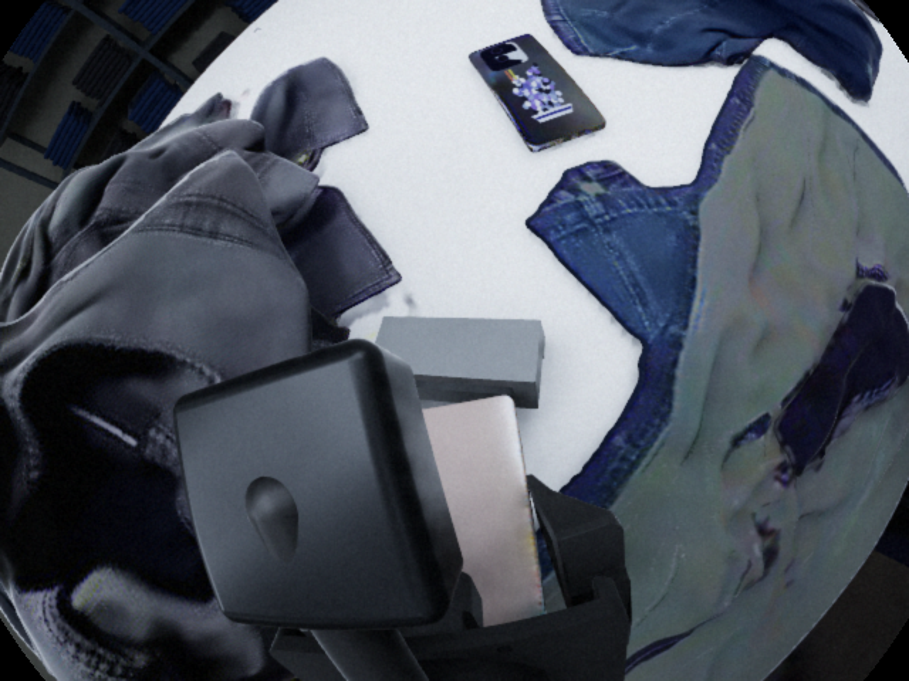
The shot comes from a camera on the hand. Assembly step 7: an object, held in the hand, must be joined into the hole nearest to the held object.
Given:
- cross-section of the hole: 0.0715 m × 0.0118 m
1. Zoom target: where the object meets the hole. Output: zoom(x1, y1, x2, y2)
zoom(300, 290, 600, 590)
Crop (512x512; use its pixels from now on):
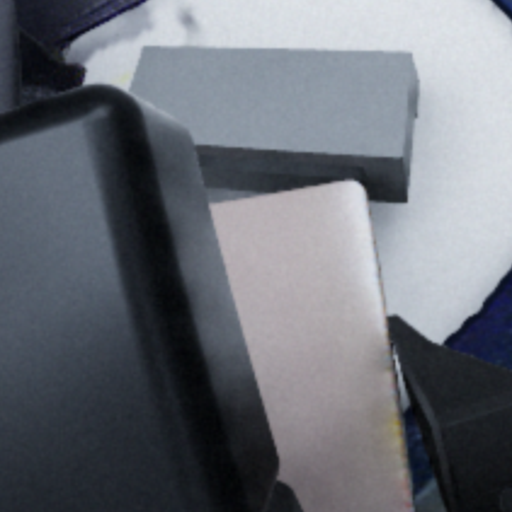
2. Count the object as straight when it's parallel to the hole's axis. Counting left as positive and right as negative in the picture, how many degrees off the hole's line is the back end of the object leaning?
-15°
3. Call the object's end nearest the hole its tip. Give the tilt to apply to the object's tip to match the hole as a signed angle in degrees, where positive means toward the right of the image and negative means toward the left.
+15°
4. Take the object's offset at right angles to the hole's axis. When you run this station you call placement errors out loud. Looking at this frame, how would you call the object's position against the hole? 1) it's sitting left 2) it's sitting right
2
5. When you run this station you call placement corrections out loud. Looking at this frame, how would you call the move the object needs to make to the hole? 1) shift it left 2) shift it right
1
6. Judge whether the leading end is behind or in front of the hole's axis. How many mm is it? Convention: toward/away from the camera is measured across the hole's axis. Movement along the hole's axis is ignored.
Can't tell exactly from this view: probably between 9.0 mm in front and 1.0 mm behind. I'd look again from closer, or from another side.
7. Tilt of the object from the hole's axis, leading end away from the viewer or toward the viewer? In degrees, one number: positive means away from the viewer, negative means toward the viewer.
6
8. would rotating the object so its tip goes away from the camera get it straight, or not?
no
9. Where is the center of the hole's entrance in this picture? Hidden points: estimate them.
(260, 165)
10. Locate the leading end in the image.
(260, 199)
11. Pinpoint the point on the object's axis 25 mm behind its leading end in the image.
(267, 271)
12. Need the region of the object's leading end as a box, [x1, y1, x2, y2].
[162, 176, 360, 219]
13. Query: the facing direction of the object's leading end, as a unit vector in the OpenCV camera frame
[-0.09, -0.83, 0.55]
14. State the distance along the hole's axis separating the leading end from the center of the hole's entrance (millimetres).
12.5
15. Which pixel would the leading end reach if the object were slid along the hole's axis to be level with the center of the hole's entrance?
(267, 165)
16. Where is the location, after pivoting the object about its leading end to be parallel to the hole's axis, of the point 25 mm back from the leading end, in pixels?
(246, 272)
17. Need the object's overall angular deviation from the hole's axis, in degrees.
16
